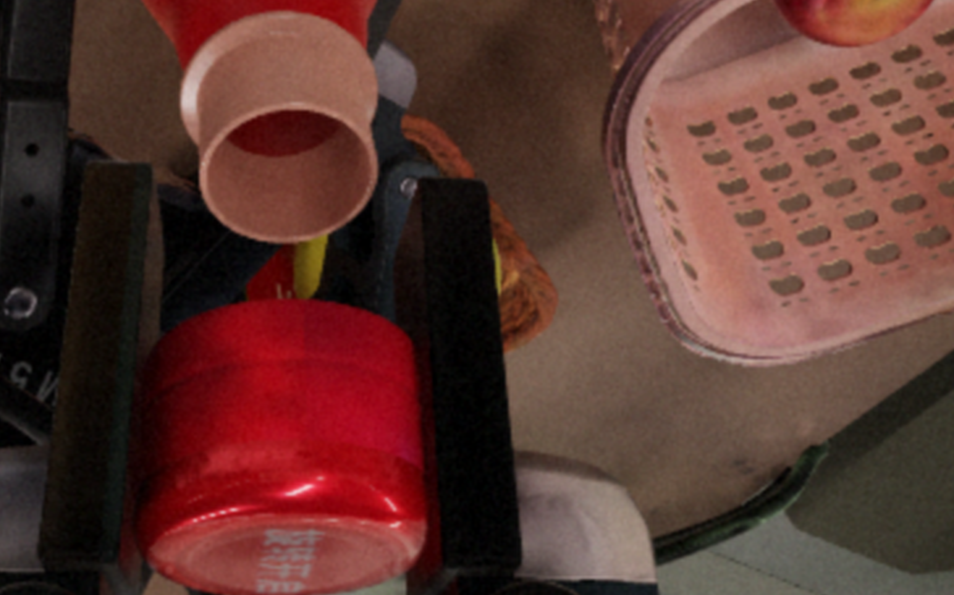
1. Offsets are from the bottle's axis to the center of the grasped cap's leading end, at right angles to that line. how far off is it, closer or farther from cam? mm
closer, 4.3 mm
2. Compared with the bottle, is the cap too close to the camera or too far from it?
Too close
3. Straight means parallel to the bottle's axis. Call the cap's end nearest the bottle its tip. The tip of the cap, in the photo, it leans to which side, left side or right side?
right
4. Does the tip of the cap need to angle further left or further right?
Further left
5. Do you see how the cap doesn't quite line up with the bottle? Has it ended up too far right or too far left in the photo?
It's ended up too far left.
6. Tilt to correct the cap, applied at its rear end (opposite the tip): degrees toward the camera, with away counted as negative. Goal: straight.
14°
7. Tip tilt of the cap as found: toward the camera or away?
As found, the tip is tilted 14° toward the camera.
